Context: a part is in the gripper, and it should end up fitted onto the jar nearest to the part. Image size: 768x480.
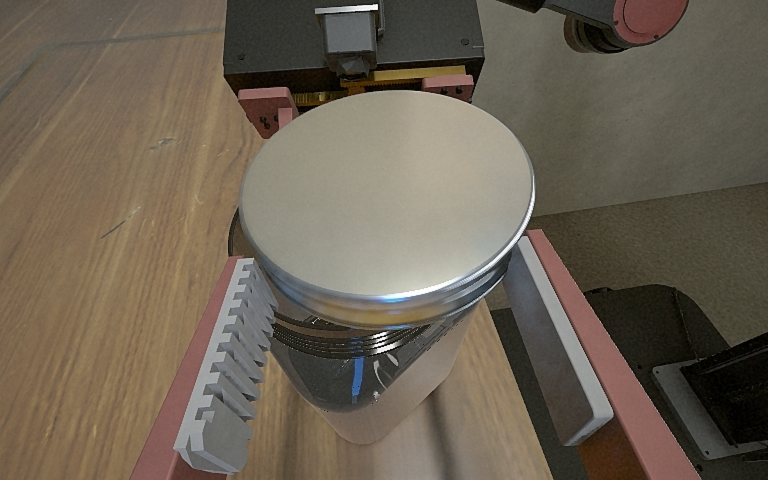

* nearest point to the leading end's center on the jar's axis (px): [345, 210]
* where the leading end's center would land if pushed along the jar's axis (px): [388, 214]
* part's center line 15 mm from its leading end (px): [385, 170]
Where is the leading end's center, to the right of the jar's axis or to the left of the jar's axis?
right
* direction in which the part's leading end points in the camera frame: [0.08, 0.59, 0.80]
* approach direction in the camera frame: [0.03, 0.59, 0.80]
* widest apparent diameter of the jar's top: 240 px
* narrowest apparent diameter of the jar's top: 184 px
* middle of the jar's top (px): [346, 218]
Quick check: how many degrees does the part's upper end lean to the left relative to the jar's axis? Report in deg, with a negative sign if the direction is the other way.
3
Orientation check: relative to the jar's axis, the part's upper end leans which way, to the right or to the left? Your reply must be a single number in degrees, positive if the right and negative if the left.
-3
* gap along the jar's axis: 3.9 mm
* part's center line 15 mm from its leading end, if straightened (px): [387, 170]
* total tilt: 3°
